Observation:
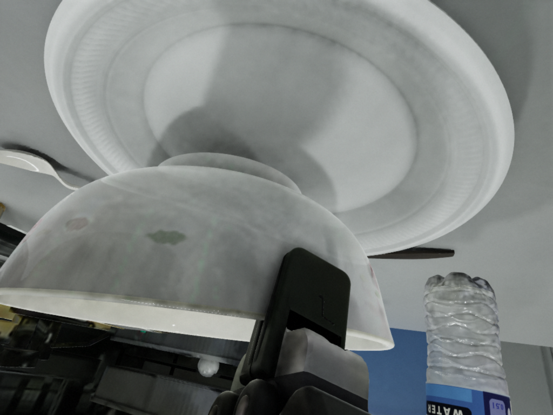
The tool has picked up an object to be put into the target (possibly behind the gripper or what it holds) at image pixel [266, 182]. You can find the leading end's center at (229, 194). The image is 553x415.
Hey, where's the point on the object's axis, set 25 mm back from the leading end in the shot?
(222, 234)
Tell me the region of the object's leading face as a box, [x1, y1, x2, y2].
[153, 152, 302, 223]
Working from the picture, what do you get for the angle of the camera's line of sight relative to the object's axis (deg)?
64
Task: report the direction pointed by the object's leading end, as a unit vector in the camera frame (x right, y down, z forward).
[0.10, -0.90, 0.42]
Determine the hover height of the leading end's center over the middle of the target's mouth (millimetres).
5
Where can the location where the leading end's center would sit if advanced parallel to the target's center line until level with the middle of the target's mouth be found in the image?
(231, 187)
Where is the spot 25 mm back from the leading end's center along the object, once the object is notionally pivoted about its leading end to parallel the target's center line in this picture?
(218, 232)
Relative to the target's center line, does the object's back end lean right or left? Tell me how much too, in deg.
5° right
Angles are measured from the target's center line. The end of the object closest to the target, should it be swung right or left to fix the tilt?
It should be swung right.
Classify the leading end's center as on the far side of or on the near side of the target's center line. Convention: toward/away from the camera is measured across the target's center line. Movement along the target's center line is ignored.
far side
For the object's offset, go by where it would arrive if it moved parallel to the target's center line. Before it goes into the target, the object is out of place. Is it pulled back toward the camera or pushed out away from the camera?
Pushed out
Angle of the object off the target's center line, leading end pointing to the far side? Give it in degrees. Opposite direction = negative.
-2
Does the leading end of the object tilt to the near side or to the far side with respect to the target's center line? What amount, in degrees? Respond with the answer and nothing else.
2° to the near side
